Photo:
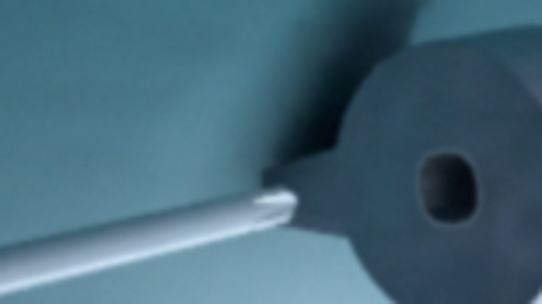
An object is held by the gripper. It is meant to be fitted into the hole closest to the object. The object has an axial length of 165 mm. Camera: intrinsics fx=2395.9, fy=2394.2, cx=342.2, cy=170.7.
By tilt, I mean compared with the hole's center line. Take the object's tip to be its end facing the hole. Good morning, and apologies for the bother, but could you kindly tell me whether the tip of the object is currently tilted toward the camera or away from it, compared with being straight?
Away
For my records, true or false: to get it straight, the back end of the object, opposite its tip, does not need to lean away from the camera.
False
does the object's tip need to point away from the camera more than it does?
no
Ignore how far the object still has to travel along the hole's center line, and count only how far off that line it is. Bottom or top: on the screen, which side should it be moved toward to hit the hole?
bottom
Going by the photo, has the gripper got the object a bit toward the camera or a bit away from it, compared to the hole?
A bit away from the camera, 6.3 mm.
